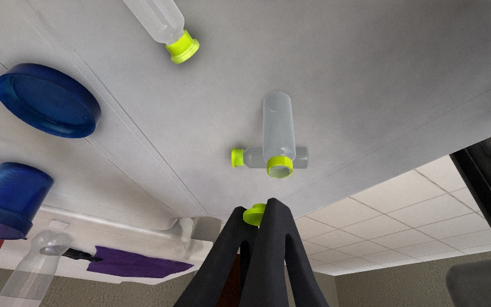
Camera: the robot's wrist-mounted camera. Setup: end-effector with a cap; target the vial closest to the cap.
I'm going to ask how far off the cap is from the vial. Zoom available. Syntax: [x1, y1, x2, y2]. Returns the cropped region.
[190, 130, 300, 240]
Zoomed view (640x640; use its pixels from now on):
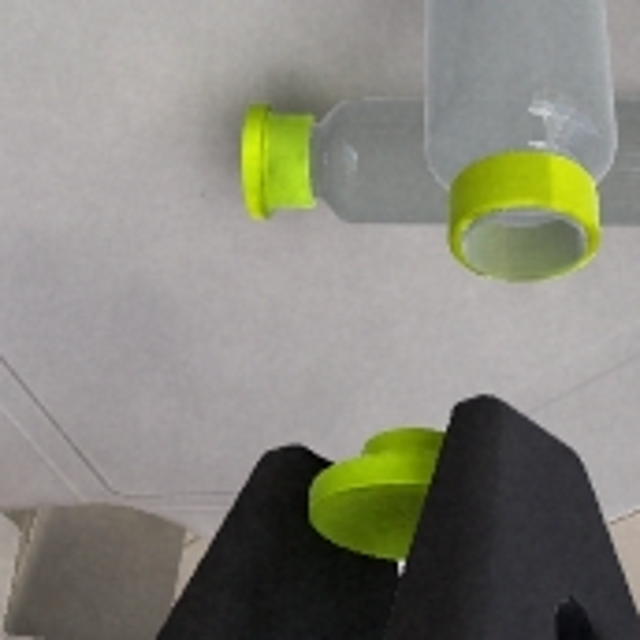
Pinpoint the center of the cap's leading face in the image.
(420,450)
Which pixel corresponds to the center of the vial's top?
(523,244)
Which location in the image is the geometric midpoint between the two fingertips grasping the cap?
(419,444)
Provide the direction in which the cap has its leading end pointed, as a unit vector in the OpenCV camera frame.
[0.08, -0.81, 0.59]
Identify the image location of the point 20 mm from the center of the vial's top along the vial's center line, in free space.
(530,442)
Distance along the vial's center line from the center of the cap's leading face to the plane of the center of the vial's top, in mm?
22.4 mm
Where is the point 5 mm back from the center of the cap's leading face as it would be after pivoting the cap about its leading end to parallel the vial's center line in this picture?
(419,508)
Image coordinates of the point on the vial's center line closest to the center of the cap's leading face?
(531,468)
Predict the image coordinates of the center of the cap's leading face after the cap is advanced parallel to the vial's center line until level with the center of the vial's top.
(424,226)
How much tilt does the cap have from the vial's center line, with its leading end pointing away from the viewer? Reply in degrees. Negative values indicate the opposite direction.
-1
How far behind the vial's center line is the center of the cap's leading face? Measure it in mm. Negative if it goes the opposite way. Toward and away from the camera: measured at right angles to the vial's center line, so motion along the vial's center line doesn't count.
-3.2
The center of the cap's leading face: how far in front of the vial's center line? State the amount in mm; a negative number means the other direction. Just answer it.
+3.2
